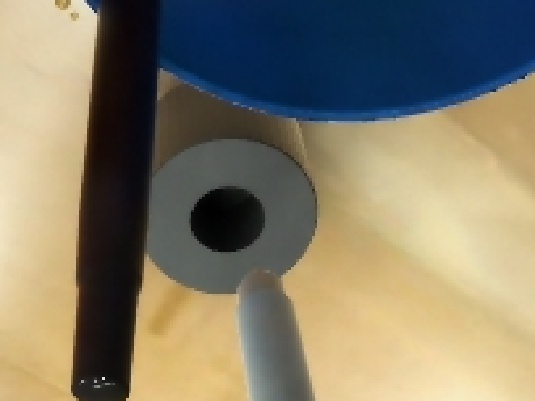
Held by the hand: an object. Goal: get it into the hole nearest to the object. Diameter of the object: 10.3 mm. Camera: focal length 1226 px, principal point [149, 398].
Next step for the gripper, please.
Shift the object 4.1 mm left and 1.8 mm to the near side. Then push it straight in.
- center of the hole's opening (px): [227, 220]
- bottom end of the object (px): [256, 268]
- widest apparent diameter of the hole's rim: 75 px
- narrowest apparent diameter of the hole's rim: 65 px
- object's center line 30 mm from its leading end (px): [275, 366]
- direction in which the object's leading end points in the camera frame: [-0.03, -0.61, 0.79]
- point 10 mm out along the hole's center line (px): [231, 247]
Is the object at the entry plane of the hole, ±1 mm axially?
no
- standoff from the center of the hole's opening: 15.7 mm
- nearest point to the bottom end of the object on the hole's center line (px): [233, 263]
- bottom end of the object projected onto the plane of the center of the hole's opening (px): [249, 225]
